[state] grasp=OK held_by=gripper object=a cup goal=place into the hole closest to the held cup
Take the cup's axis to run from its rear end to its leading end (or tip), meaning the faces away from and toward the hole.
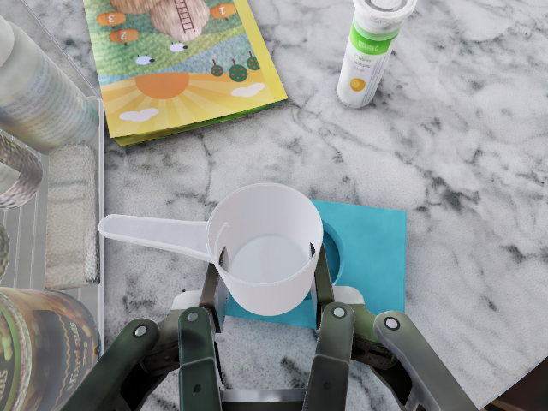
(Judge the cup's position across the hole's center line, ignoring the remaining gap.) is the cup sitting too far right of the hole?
no
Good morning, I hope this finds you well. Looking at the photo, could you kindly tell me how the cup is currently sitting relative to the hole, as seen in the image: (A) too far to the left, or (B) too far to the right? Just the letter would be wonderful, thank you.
A
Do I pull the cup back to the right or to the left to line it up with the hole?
right
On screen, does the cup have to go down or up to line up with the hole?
Up
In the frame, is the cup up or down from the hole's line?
It's down from the line in the frame.
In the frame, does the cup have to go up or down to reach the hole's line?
It has to go up in the frame.
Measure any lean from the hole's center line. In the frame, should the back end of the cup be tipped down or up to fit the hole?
down
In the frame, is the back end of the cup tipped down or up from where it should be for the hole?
up
